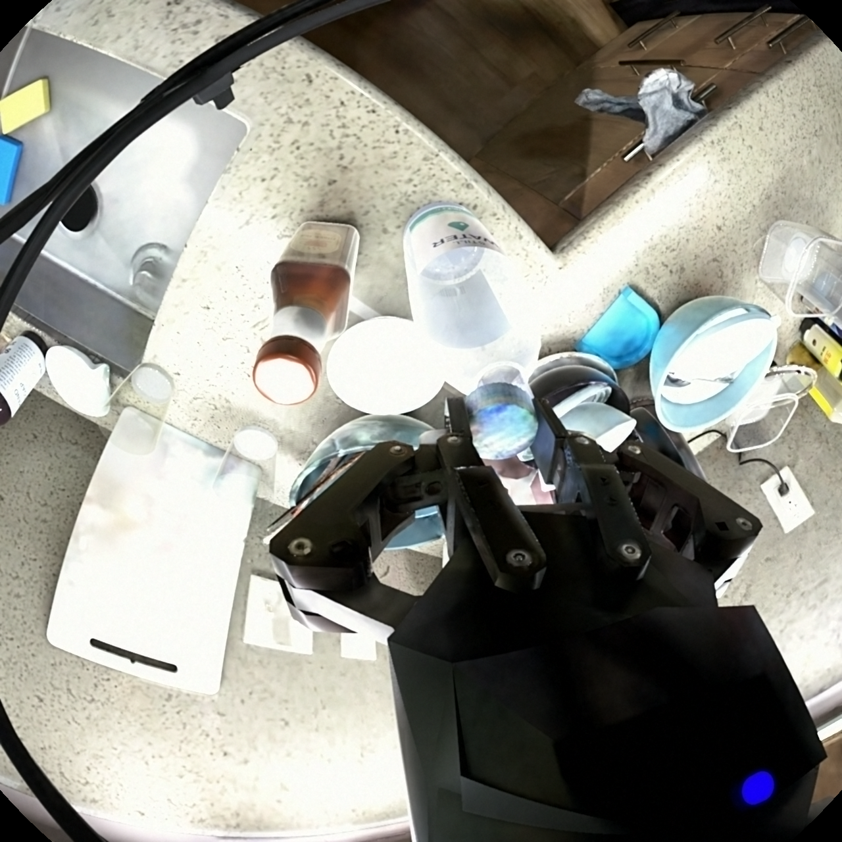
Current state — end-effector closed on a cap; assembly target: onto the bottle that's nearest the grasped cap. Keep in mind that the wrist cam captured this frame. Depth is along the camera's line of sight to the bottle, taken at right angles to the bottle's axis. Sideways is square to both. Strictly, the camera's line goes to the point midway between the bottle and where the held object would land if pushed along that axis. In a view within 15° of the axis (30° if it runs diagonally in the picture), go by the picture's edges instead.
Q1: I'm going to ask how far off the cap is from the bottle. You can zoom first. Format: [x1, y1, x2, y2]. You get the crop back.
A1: [410, 300, 580, 470]
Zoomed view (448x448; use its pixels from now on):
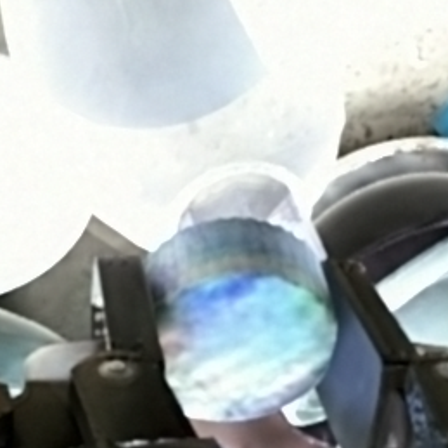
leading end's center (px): (226, 295)
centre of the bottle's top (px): (256, 272)
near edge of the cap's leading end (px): (200, 219)
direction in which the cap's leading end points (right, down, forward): [0.01, -0.66, 0.75]

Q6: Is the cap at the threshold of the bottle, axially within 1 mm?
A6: no
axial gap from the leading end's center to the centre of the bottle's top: 16.7 mm
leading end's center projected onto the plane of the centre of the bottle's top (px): (206, 230)
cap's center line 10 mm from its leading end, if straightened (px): (240, 338)

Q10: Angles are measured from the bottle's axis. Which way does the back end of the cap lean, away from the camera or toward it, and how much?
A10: Toward the camera, 6 degrees.

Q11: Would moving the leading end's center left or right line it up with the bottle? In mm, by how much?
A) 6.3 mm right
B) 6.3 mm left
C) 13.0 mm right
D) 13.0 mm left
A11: A

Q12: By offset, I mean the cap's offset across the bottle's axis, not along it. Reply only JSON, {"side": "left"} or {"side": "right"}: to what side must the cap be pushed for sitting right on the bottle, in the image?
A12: {"side": "right"}

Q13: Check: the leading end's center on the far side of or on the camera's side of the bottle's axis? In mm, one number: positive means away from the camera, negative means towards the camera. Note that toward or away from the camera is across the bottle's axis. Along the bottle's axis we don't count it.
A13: -14.4

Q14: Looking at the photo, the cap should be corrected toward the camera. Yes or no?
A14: No

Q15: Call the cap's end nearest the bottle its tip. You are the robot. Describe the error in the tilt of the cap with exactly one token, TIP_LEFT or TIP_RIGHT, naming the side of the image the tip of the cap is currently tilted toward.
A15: TIP_RIGHT

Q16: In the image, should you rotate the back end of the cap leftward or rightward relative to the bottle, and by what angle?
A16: Rightward, 4°
